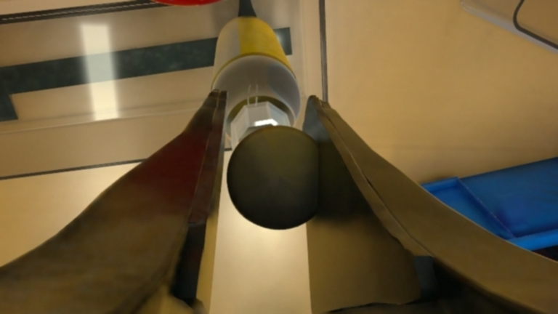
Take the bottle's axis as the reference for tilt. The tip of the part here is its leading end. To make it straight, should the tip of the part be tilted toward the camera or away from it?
The tip should be tilted 36° toward the camera.
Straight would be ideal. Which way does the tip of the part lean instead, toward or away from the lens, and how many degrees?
Away from the lens, 36°
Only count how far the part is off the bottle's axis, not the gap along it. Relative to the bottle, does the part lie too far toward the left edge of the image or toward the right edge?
It lies too far toward the right edge.
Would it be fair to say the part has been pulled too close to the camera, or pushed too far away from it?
pushed
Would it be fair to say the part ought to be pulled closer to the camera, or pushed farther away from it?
pulled
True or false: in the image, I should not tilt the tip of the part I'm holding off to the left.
True
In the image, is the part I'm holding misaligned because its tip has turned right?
No
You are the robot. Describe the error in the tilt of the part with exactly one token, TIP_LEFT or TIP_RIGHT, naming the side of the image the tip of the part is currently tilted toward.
TIP_LEFT
